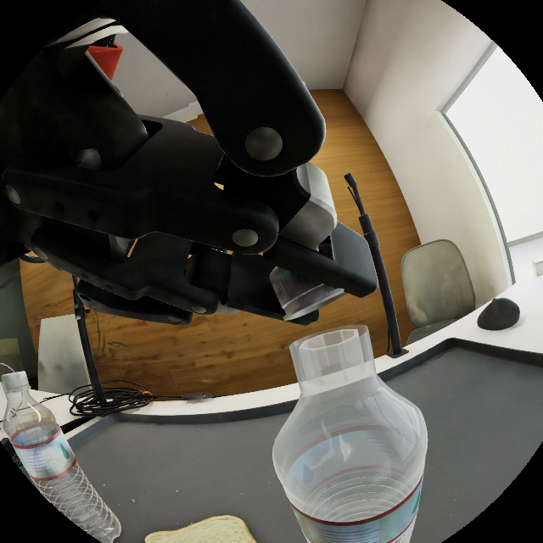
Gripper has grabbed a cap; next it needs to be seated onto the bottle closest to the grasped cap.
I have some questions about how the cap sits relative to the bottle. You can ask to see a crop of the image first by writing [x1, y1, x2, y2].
[240, 220, 390, 370]
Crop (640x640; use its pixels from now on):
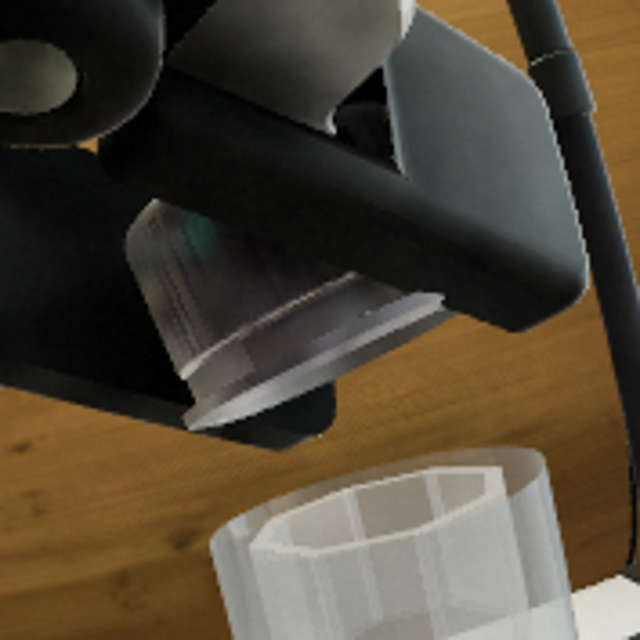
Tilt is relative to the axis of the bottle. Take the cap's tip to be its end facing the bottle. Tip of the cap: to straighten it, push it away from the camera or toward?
Away
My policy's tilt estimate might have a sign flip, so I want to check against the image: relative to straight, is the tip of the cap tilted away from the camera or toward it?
The tip is tilted toward the camera.
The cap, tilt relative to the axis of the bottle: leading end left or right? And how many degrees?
11° right
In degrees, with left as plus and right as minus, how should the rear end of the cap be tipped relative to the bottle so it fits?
-11°
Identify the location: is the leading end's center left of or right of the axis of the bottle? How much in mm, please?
0 mm
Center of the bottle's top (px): [379, 507]
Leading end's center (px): [350, 362]
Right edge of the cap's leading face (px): [505, 285]
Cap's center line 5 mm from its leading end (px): [323, 305]
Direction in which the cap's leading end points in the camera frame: [0.39, 0.87, -0.29]
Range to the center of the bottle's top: 7.6 cm
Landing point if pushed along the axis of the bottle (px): [385, 505]
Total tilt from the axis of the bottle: 13°
